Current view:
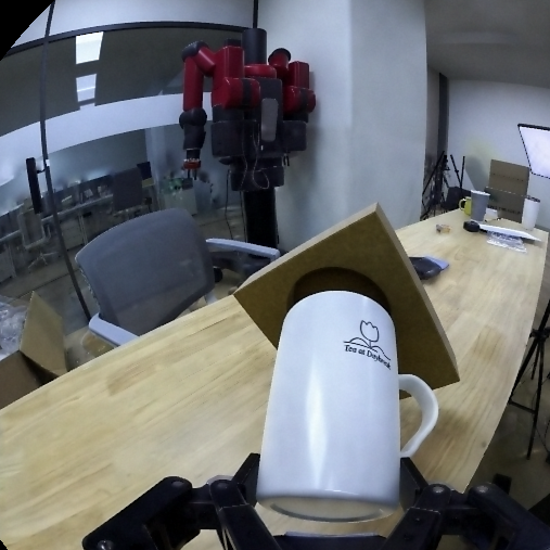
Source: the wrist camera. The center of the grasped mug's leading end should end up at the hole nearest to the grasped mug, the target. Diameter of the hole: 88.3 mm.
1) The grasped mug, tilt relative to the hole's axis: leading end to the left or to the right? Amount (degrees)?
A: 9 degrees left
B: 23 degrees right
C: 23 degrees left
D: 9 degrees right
A

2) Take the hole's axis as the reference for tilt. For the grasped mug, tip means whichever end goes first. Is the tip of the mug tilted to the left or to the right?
The tip is tilted to the left.

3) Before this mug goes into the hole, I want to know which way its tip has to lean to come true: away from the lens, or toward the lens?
Away from the lens

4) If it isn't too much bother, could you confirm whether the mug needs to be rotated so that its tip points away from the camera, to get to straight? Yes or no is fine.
Yes

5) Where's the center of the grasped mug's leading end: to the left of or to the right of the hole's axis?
Right
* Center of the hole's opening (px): (337, 315)
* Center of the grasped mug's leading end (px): (338, 336)
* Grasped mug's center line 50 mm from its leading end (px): (335, 389)
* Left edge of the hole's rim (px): (287, 299)
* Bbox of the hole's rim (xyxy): [286, 266, 391, 355]
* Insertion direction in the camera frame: [0.20, -0.50, 0.84]
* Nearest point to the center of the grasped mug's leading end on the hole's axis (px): (331, 333)
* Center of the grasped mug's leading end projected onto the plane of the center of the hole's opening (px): (343, 318)
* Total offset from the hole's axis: 5.6 mm
